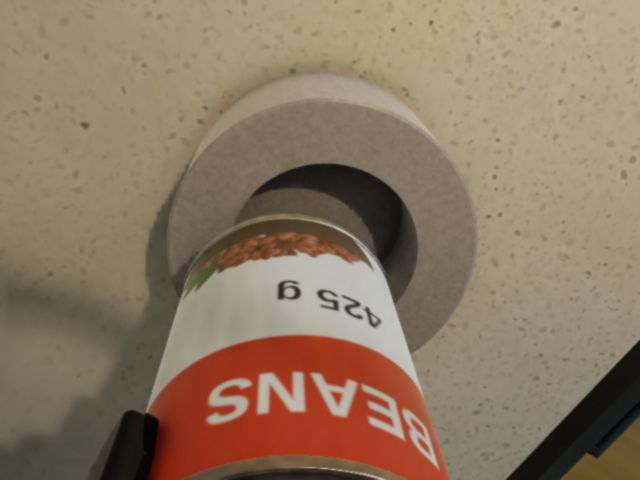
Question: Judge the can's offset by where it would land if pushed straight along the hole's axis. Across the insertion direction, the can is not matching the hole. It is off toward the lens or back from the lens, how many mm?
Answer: Back from the lens, 5.6 mm.
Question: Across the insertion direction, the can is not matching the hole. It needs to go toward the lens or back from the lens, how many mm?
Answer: Toward the lens, 5.6 mm.
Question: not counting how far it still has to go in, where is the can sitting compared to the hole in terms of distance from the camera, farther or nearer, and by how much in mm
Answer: farther, 5.6 mm
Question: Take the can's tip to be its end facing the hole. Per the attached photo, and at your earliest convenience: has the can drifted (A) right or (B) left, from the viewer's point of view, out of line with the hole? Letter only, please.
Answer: B
